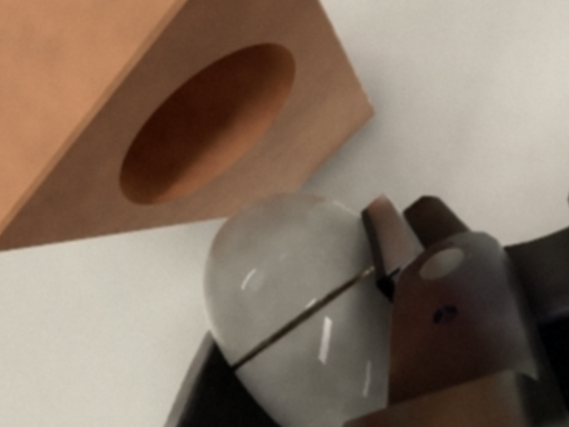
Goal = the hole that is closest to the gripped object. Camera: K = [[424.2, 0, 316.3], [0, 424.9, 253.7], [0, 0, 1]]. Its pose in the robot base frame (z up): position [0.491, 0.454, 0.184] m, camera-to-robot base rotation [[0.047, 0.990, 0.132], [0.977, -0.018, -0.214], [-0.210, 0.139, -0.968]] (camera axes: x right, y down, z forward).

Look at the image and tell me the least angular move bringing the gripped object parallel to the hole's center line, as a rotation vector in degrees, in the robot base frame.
[-3, 4, 4]

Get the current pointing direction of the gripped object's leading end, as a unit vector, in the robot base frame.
[-0.81, -0.58, -0.08]

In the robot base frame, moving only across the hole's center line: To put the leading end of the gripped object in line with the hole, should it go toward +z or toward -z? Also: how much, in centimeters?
0.82 cm +z

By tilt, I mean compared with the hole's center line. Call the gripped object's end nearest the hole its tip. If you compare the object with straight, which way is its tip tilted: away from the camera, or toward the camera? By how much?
Away from the camera, 3.4 degrees

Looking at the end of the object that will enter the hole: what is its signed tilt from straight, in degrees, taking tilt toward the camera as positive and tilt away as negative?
-3.4°

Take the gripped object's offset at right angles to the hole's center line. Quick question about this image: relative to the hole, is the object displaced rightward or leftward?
It's displaced leftward.

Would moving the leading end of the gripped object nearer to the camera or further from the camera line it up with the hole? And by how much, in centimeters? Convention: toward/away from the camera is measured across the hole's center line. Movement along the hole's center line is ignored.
1.03 cm nearer

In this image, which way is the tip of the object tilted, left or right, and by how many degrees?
Right, 5.1 degrees

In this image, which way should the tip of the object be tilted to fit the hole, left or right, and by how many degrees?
Left, 5.1 degrees

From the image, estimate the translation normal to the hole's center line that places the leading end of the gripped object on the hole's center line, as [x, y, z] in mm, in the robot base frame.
[-5.5, 6.7, 8.2]
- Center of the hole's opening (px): (214, 133)
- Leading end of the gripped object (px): (242, 210)
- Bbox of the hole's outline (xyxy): [119, 44, 294, 204]
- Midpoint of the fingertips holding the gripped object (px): (318, 288)
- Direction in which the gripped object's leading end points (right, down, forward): [-0.59, -0.80, 0.10]
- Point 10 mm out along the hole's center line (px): (249, 172)
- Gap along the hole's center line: 1.23 cm
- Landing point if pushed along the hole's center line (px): (205, 167)
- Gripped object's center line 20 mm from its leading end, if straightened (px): (304, 282)
